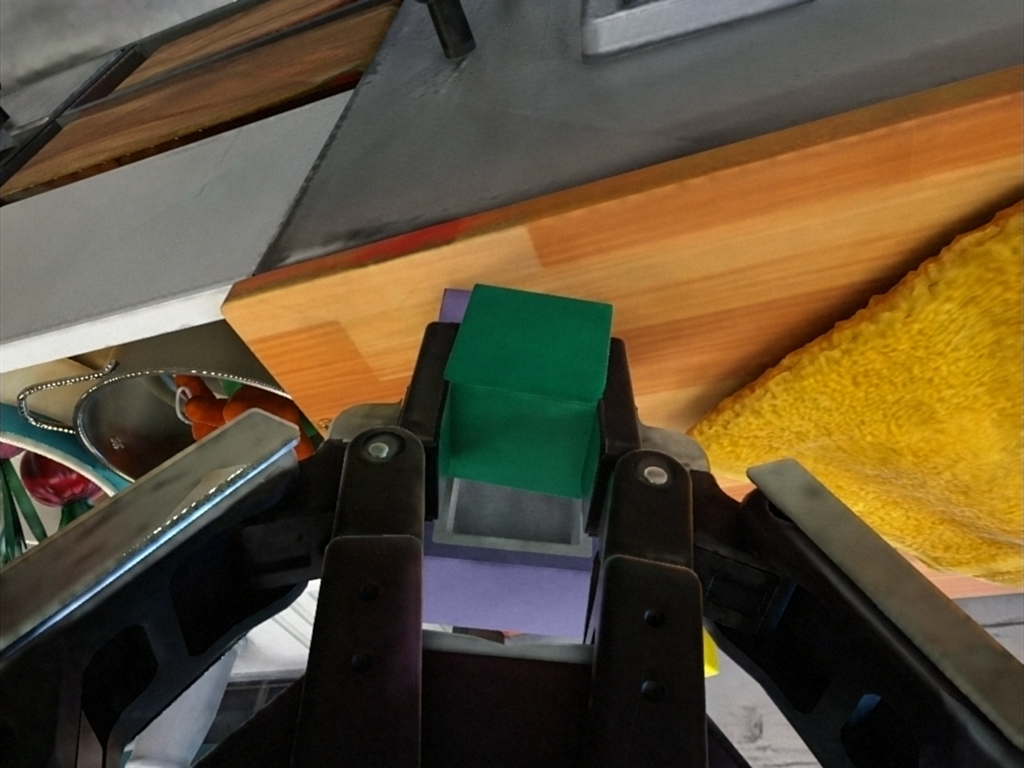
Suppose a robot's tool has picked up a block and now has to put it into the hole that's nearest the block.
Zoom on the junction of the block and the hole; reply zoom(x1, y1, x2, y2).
zoom(370, 300, 680, 610)
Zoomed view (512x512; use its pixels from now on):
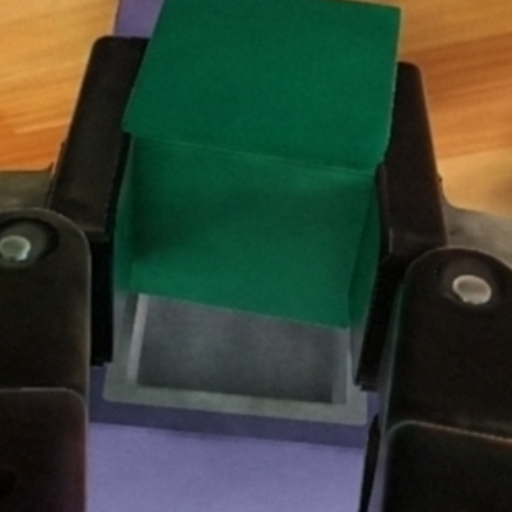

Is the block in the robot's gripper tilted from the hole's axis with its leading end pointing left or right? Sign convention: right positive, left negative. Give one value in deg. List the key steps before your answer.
Leading end at x=252, y=225
20 mm back along its center line: x=264, y=119
If it were straight, that would be at x=264, y=121
The difference has a component of 0.4 px left
At about 8.23 px/mm, that's 0.4 / 8.23 = 0.0 mm
Its rear end leans asin(0.0 / 20) = 0° that way
Answer: 0

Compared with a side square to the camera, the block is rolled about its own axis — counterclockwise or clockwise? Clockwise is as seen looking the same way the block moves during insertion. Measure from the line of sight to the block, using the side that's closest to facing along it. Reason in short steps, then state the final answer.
Across its leading end, its midline runs from x=145, y=207 to x=360, y=243
Square to the camera, that would run from x=144, y=213 to x=361, y=237
So it's rolled about 4° clockwise
Answer: Clockwise

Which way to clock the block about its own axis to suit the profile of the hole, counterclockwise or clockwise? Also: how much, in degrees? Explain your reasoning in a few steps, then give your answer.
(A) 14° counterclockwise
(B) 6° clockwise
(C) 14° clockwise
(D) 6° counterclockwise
Across its leading end, its midline runs from x=145, y=207 to x=360, y=243
Matched to the hole, that would run from x=143, y=214 to x=361, y=235
So it's rolled about 6° clockwise
Answer: D

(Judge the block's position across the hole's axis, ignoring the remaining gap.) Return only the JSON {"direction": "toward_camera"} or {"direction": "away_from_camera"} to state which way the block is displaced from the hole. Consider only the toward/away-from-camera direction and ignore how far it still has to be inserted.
{"direction": "away_from_camera"}

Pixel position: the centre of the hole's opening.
x=243, y=303

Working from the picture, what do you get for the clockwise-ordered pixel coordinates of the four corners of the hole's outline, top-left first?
x=152, y=213, x=348, y=232, x=346, y=405, x=124, y=384

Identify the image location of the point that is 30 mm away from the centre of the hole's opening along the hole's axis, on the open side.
x=259, y=163

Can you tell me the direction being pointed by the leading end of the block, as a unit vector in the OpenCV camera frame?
[-0.06, 0.70, 0.72]

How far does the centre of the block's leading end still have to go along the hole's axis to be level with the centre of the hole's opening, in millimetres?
15.7 mm

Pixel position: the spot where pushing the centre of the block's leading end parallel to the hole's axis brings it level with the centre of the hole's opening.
x=244, y=293

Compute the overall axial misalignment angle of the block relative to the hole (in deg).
1°
